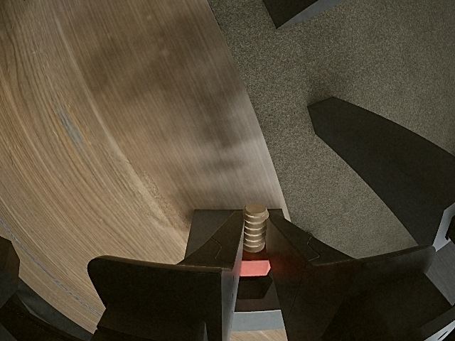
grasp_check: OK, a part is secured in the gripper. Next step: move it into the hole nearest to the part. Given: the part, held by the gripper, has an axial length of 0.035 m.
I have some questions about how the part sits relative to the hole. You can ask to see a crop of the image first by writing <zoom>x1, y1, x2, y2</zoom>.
<zoom>160, 161, 340, 341</zoom>
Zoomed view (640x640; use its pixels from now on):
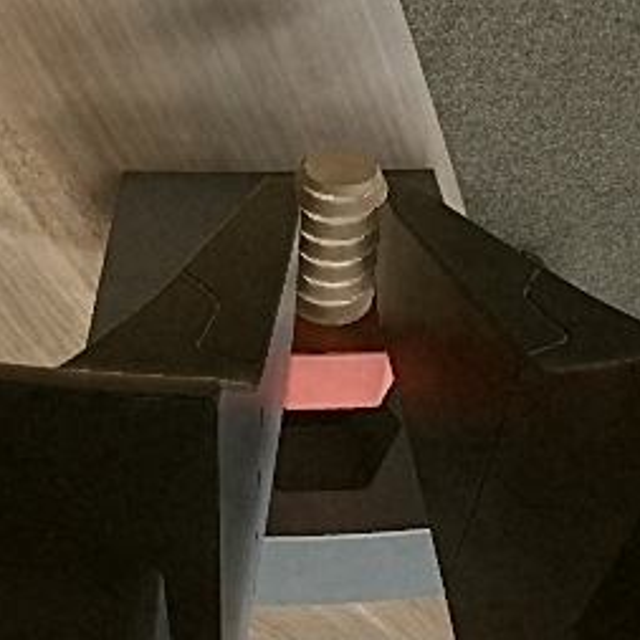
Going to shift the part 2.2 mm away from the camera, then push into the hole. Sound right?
No. Tilt the part's rear end 6° towards the camera, pivoting on its leading end. Then make that move, and push it straight in.
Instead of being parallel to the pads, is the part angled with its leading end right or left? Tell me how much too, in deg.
0°
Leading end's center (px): x=324, y=353
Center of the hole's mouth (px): x=318, y=427
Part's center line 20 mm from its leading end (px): x=334, y=255
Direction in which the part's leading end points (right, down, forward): [-0.01, 0.93, 0.37]
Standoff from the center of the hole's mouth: 25.6 mm
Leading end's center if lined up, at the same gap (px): x=328, y=342
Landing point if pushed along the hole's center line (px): x=314, y=436
